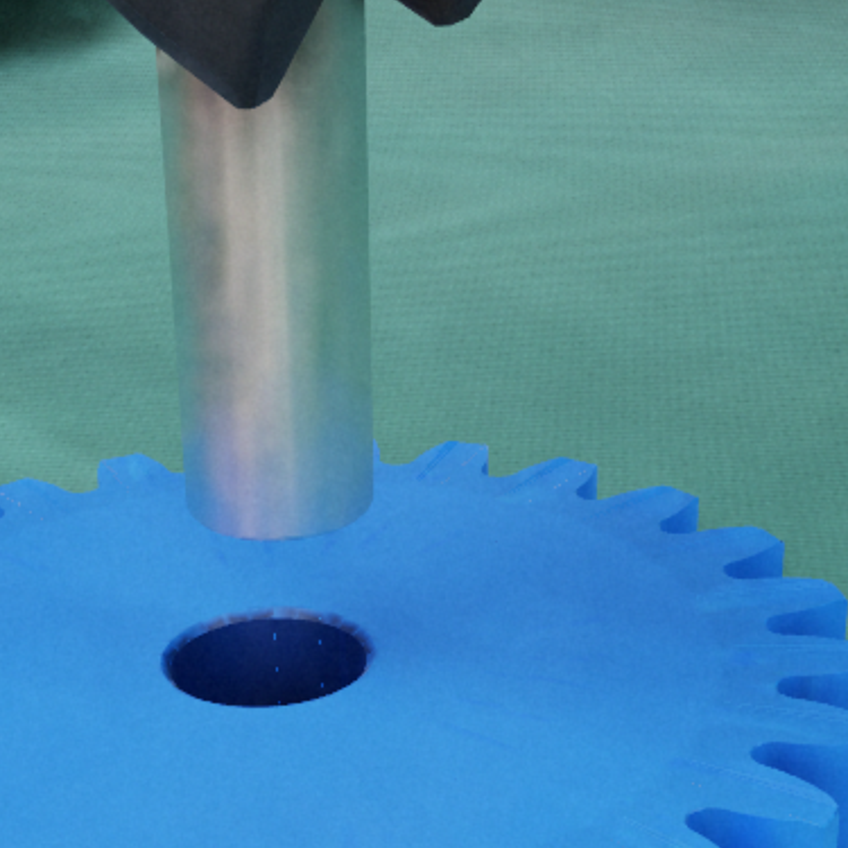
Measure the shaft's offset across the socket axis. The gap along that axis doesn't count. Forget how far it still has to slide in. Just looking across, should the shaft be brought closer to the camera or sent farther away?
farther away
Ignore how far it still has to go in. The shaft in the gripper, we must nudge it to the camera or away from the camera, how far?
Away from the camera, 4 mm.
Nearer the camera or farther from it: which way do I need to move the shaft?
Farther from it.
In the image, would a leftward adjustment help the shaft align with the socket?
Yes
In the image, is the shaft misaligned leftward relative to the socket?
No
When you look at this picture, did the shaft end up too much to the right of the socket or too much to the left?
right
